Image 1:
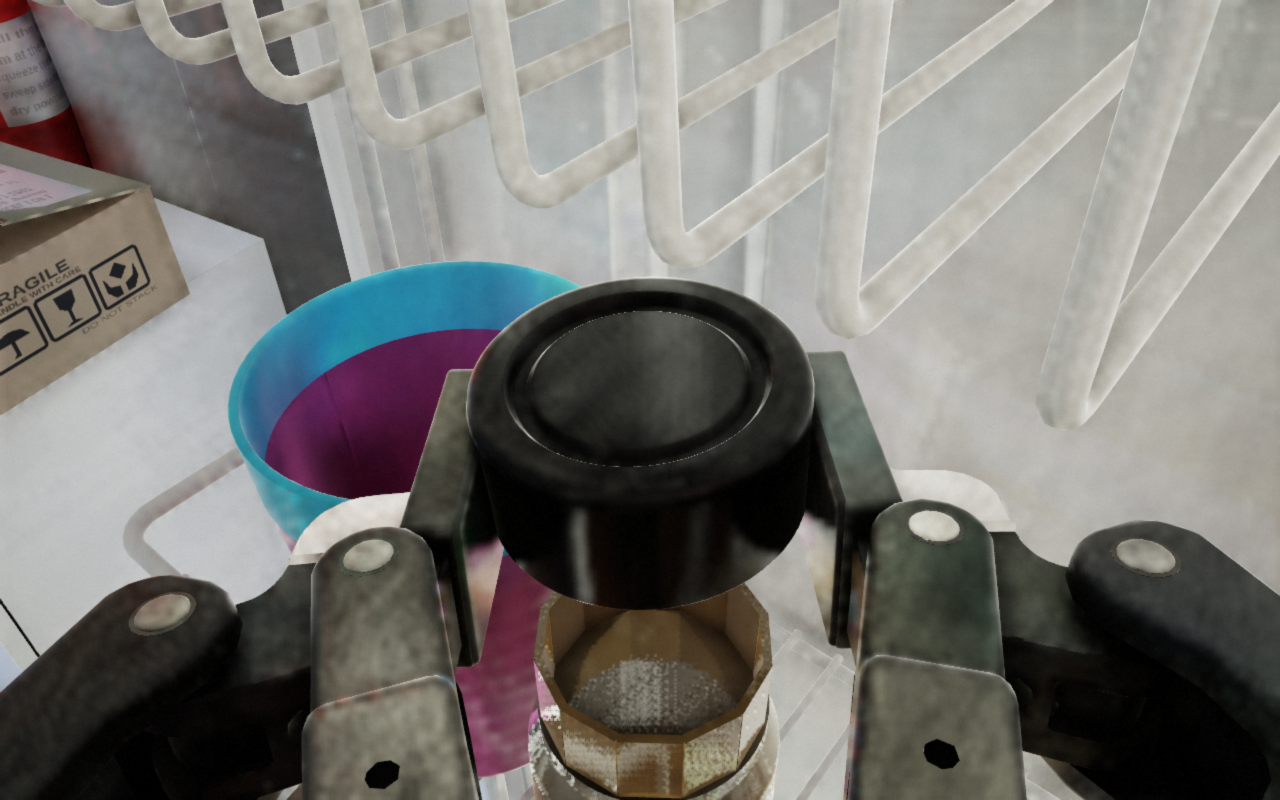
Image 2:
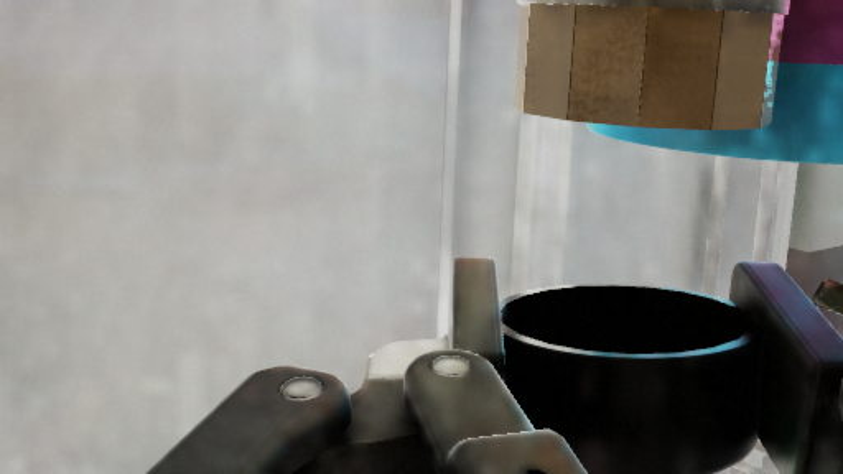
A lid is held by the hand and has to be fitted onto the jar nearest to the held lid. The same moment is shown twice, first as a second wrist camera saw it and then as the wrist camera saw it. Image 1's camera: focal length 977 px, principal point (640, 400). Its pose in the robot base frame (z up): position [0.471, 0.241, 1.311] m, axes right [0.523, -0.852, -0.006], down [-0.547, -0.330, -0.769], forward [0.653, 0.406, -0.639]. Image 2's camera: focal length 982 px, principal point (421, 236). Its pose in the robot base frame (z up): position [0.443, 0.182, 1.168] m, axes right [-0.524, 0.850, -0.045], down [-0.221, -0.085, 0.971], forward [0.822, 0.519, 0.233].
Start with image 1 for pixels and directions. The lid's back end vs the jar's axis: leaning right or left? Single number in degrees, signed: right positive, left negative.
-3
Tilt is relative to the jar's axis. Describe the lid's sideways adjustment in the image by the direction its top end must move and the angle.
Right, 3°
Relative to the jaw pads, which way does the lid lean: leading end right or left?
right
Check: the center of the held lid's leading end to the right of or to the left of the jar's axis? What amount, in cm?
0.06 cm left
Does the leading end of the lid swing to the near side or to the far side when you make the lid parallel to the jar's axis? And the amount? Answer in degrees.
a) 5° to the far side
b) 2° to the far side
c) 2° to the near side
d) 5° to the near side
c
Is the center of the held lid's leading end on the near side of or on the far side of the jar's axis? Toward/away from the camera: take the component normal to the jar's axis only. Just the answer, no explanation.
far side
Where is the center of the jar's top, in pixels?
(652, 635)
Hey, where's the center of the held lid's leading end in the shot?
(648, 480)
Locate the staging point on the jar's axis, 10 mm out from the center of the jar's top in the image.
(652, 595)
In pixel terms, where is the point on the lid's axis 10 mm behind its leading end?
(643, 428)
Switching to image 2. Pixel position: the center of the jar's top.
(640, 116)
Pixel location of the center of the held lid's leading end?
(622, 315)
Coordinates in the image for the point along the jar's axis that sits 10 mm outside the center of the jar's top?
(634, 180)
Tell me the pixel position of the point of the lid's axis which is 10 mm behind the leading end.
(620, 374)
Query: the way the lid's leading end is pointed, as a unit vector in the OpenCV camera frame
[-0.02, -0.98, -0.20]
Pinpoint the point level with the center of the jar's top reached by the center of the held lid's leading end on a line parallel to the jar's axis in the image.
(641, 114)
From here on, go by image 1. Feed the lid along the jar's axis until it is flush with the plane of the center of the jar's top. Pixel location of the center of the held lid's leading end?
(648, 626)
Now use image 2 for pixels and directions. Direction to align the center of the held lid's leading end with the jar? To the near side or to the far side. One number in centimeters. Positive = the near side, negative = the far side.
0.19
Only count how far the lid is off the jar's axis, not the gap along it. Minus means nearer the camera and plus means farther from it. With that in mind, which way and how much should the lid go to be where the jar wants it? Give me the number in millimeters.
-1.9 mm
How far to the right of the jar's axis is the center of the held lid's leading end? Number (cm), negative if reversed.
0.02
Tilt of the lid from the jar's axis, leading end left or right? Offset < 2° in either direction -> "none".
left
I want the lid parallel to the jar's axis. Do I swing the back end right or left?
left
